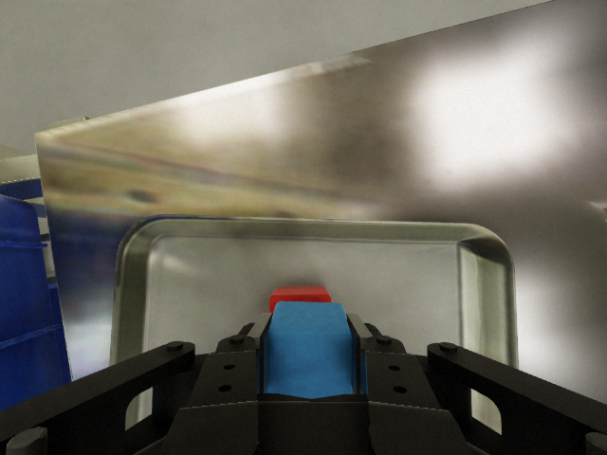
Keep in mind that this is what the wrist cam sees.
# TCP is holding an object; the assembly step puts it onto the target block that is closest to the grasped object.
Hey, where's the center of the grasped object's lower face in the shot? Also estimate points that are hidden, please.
(308, 335)
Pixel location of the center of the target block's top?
(300, 331)
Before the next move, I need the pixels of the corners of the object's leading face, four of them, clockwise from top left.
(276, 300), (342, 301), (339, 370), (275, 368)
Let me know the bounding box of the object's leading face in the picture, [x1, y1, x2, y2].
[275, 300, 342, 370]
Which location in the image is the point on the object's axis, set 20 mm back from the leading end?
(309, 358)
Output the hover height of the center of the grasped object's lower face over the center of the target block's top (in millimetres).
13 mm
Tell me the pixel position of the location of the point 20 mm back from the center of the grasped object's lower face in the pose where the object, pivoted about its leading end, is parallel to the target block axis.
(309, 350)
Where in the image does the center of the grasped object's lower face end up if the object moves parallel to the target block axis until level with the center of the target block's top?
(308, 328)
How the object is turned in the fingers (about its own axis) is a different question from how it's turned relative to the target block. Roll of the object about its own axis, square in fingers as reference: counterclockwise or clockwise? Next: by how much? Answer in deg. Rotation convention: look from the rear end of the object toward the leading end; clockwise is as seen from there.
Clockwise, 2°
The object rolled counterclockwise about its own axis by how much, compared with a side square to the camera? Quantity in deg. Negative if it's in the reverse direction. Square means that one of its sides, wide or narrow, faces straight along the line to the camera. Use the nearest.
-2
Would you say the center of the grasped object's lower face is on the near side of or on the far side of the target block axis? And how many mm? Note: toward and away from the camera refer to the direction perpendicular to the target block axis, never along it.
Near side, 2 mm
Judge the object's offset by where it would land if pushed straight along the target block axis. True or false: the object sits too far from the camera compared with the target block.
False
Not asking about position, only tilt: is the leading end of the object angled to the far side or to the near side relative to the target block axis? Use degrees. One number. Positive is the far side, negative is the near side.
-10
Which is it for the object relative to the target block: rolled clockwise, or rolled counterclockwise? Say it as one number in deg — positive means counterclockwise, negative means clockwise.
-2
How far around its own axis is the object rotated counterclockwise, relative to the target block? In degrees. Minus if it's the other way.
-2
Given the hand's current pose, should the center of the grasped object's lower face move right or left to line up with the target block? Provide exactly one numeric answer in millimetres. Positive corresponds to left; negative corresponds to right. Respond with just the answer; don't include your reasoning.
4
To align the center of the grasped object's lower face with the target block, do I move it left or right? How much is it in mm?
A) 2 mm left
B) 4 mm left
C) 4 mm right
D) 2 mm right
B
